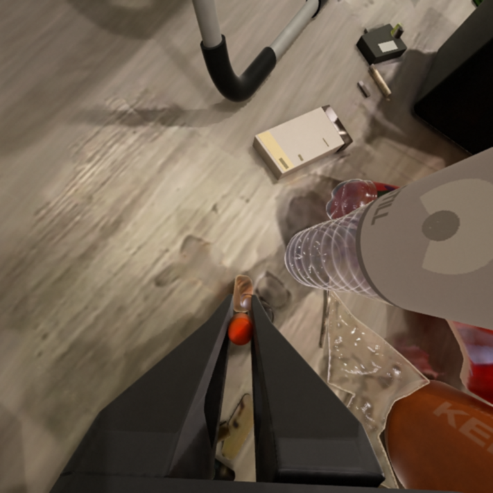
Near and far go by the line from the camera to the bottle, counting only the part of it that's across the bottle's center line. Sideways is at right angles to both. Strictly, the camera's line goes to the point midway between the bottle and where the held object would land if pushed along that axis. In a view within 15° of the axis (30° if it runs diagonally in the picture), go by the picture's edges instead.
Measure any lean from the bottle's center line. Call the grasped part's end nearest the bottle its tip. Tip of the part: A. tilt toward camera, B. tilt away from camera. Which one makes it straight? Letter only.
A
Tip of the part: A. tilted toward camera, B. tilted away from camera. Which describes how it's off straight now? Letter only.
B
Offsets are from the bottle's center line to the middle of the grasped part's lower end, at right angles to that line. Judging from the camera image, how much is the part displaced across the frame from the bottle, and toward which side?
10.4 mm toward the left
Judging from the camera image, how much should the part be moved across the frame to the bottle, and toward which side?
10.4 mm toward the right
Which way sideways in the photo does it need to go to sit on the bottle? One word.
right
